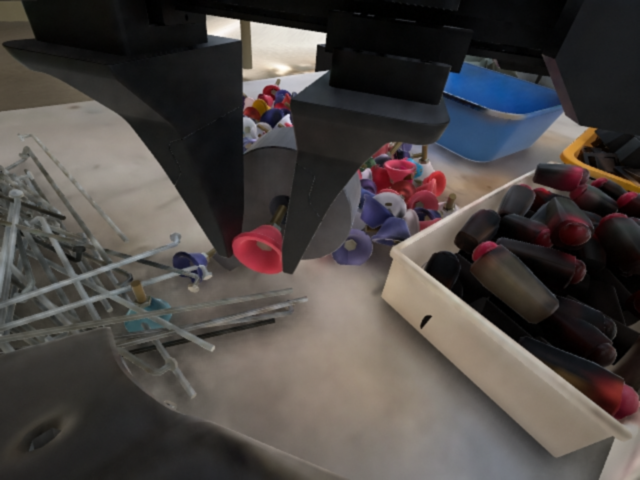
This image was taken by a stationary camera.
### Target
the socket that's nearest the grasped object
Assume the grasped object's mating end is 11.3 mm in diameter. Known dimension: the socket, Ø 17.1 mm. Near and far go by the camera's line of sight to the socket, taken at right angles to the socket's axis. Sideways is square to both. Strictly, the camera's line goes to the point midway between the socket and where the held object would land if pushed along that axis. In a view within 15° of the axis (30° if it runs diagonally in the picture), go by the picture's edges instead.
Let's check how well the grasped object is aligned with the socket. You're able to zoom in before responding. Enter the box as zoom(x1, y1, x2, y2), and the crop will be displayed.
zoom(210, 150, 360, 300)
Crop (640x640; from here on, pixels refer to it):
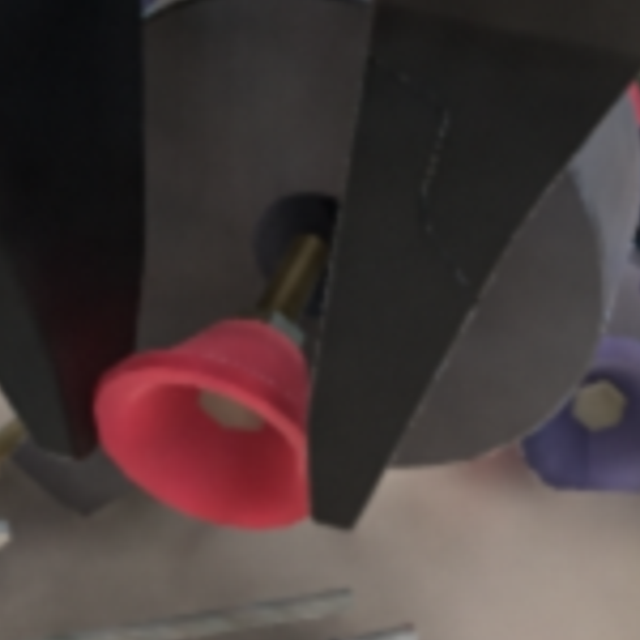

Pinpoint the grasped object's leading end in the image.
[309, 249]

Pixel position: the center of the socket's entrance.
[325, 260]

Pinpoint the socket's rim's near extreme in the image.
[358, 207]

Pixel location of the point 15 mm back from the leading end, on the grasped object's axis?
[259, 350]

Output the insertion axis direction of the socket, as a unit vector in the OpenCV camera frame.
[0.26, -0.63, 0.73]

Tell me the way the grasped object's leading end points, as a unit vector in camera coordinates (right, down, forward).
[0.25, -0.72, 0.65]

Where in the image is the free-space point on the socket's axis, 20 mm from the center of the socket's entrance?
[256, 373]

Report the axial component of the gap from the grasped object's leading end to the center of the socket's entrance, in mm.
4.9 mm

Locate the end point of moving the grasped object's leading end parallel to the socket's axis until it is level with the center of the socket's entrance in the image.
[325, 223]

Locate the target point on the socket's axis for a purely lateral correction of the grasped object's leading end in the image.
[309, 285]

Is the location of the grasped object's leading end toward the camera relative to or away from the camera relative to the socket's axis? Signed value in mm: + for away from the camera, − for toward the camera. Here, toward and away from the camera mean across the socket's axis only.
-4.4

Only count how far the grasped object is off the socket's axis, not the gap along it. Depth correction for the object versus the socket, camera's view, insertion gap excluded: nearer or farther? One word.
farther

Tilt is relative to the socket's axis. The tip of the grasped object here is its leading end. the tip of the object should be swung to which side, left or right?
right

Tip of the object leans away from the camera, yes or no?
No

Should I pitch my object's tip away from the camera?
Yes.
